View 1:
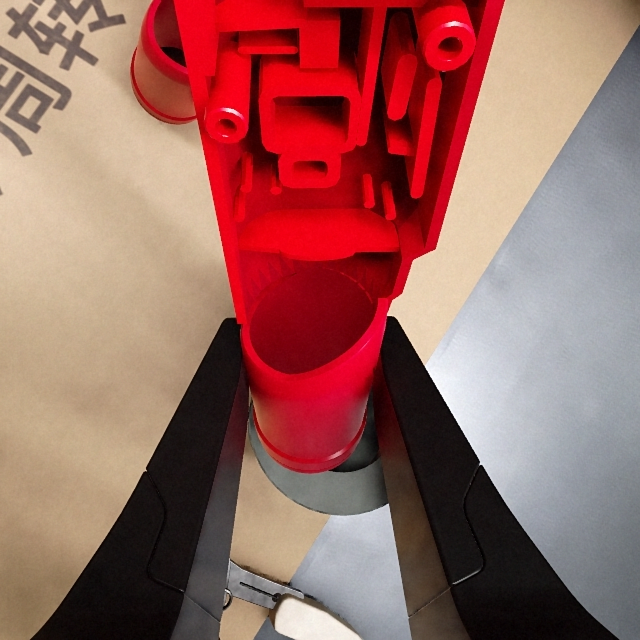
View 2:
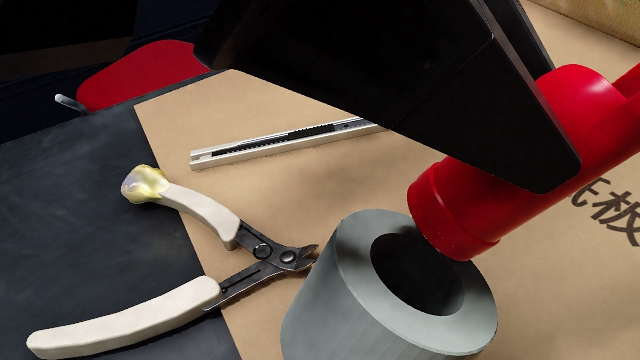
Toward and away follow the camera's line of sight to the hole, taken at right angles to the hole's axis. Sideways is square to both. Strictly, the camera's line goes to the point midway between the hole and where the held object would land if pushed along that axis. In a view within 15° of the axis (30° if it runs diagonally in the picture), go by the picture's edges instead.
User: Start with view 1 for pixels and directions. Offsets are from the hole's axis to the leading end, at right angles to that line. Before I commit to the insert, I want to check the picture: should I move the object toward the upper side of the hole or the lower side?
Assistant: Move it toward the upper side in the picture.
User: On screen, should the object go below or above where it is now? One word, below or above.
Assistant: above
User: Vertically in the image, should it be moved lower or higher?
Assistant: Higher
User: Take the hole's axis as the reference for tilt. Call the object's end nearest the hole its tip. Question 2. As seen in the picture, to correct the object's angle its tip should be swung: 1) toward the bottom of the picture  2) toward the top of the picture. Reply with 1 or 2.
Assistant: 2
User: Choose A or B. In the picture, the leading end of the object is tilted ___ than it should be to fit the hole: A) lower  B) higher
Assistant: A
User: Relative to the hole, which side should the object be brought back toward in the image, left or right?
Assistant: Right
